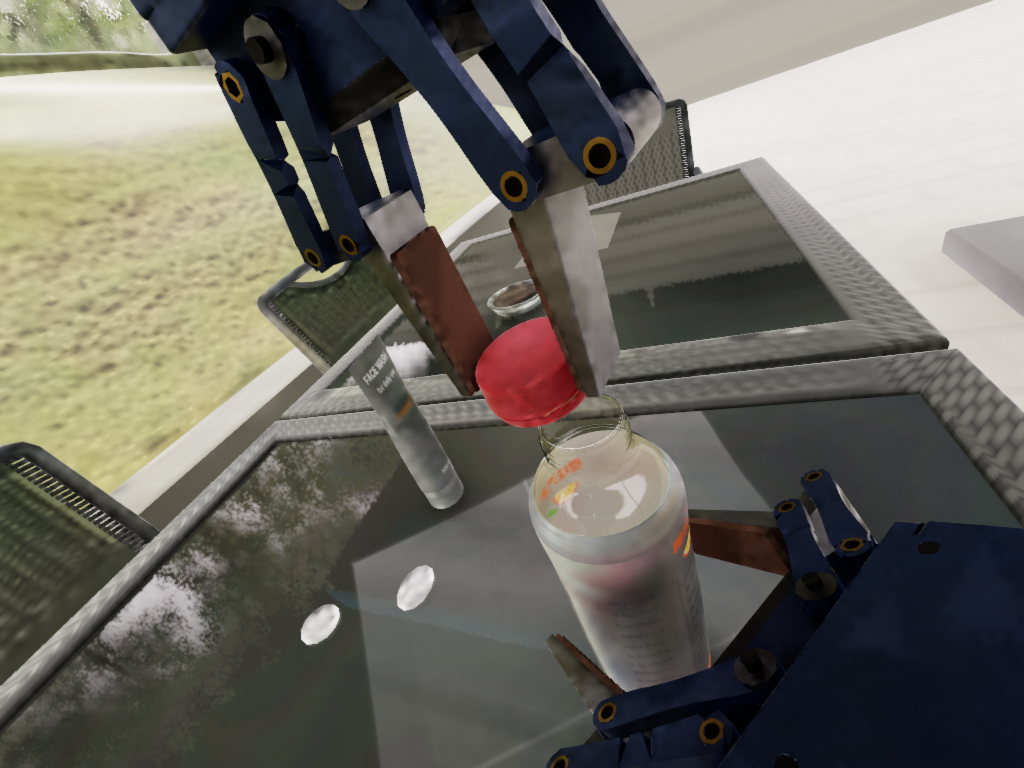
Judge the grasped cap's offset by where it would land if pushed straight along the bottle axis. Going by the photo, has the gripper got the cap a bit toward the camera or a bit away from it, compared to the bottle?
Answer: A bit away from the camera, 9.9 mm.
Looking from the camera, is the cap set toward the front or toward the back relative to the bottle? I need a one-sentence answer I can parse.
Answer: It is set toward the back.
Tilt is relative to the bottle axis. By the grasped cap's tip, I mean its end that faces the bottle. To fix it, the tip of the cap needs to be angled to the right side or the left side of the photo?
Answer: It needs to be angled to the left side.
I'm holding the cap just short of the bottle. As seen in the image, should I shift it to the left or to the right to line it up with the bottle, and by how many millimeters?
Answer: To the right, 8.0 mm
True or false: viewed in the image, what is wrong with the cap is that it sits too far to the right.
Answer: False
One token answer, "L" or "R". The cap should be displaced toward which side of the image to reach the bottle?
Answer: R
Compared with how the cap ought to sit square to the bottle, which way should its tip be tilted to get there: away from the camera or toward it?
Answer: Toward it
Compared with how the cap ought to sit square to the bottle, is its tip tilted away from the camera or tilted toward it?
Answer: Away from the camera
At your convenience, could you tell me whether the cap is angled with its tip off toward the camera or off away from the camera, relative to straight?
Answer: Away
